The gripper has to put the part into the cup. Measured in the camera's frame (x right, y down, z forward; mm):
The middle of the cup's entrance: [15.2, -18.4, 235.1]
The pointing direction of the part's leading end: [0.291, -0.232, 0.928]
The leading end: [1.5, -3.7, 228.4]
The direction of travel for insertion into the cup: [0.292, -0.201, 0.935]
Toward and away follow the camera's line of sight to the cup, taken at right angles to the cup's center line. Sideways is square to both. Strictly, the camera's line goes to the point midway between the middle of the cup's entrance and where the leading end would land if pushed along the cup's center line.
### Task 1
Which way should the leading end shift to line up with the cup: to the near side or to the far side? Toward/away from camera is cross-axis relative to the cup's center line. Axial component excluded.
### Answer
Near side
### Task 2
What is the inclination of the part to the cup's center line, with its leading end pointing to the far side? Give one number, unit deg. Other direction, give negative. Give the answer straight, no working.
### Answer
-1
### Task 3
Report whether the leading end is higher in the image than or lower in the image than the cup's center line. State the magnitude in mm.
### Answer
5.3 mm lower
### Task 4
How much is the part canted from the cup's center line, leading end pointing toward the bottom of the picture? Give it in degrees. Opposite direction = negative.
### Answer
-2
